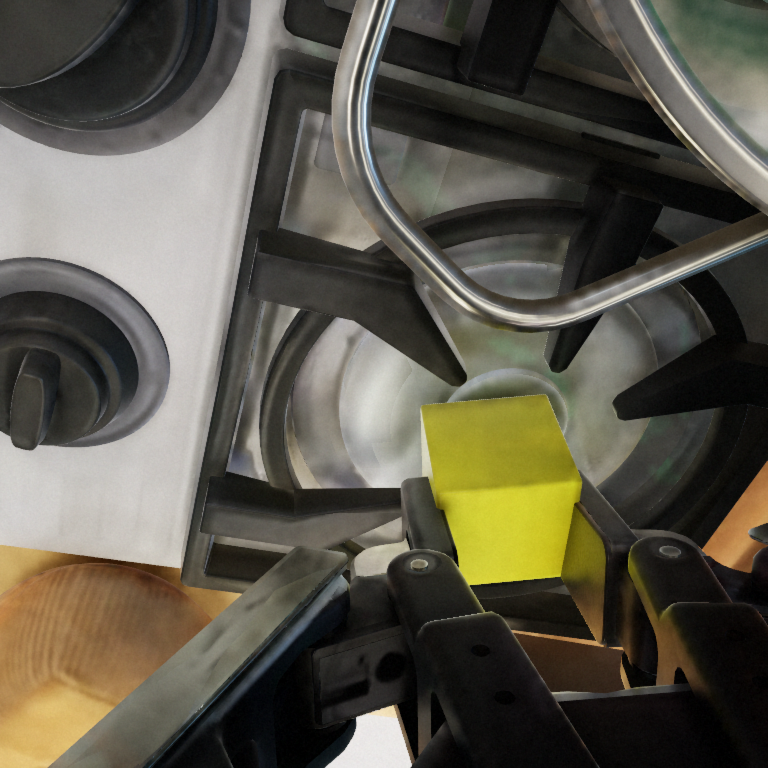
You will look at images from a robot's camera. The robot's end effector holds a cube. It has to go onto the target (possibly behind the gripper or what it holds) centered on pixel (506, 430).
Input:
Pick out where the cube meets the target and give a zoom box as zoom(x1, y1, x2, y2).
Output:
zoom(300, 300, 590, 590)
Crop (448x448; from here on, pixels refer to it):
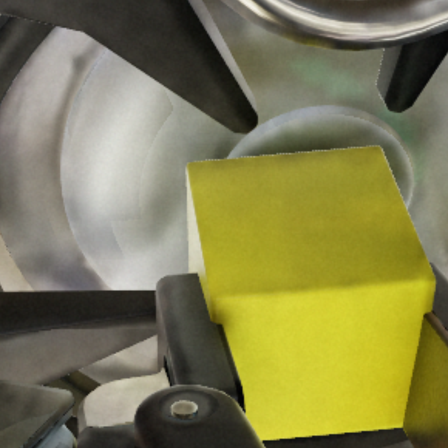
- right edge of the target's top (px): [412, 174]
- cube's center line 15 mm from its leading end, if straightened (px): [299, 291]
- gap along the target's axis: 0.9 mm
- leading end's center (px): [281, 225]
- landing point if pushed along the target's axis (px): [280, 222]
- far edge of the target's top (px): [338, 269]
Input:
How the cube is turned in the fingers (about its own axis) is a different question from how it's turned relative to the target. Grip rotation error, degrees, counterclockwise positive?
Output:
+3°
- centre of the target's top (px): [318, 202]
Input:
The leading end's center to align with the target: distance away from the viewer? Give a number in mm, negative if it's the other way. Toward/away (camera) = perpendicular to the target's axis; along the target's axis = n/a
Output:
-1.7
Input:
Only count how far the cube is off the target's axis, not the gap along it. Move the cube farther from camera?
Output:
No
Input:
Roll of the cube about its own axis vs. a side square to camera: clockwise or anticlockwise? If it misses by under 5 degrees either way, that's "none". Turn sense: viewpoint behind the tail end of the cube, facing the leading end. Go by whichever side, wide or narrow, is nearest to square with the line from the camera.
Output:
clockwise
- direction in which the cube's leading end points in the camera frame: [-0.07, -0.59, 0.80]
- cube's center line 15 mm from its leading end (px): [299, 294]
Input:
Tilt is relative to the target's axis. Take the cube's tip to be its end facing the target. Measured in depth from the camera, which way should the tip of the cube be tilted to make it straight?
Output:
Away from the camera
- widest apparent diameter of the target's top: 191 px
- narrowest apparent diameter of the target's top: 145 px
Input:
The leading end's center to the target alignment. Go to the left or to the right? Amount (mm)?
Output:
6.6 mm right
